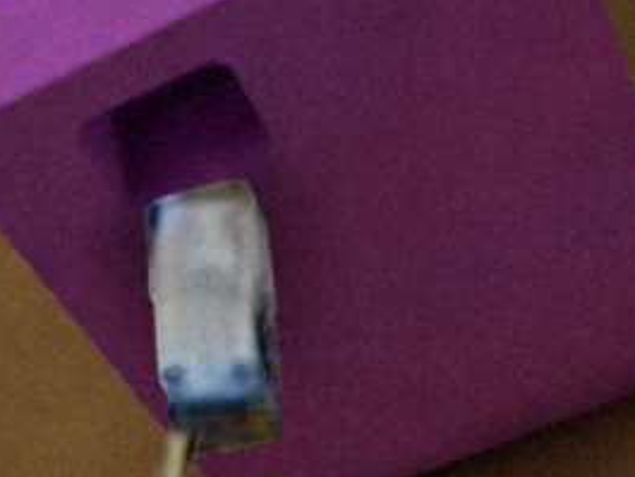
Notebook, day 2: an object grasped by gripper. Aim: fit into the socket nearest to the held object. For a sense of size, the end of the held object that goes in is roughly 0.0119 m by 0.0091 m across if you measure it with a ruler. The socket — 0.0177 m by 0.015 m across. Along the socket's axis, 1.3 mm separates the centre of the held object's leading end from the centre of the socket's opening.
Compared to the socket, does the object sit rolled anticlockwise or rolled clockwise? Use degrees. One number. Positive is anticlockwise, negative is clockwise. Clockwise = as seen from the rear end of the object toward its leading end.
-7.2

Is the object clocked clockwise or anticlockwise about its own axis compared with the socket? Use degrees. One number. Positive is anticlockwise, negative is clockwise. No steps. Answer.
-7.2

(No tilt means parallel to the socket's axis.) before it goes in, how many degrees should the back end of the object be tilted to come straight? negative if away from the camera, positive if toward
+3.1°

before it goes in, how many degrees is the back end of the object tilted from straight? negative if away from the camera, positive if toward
-3.1°

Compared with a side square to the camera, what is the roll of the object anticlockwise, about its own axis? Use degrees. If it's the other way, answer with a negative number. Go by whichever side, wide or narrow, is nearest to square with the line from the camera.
12.5

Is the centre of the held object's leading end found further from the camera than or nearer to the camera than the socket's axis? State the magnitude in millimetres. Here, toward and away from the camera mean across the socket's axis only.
further, 9.5 mm

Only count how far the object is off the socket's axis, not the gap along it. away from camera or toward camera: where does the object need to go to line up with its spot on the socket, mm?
toward camera, 9.5 mm

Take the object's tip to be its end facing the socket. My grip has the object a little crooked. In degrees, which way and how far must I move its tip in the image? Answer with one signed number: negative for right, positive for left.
2.9°

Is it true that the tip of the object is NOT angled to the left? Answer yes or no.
yes

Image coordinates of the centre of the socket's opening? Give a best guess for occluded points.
(176, 140)

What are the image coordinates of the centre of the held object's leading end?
(205, 211)

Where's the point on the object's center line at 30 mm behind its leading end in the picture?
(234, 435)

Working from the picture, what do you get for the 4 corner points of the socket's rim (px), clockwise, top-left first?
(68, 128), (222, 54), (281, 152), (134, 219)

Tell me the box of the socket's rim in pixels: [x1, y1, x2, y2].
[68, 54, 281, 219]

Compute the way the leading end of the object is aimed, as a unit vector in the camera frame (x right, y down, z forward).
[-0.04, -0.75, 0.66]

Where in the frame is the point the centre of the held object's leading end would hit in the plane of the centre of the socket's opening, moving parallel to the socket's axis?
(203, 203)

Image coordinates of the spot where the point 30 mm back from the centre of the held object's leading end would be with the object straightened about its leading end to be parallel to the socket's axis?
(248, 423)
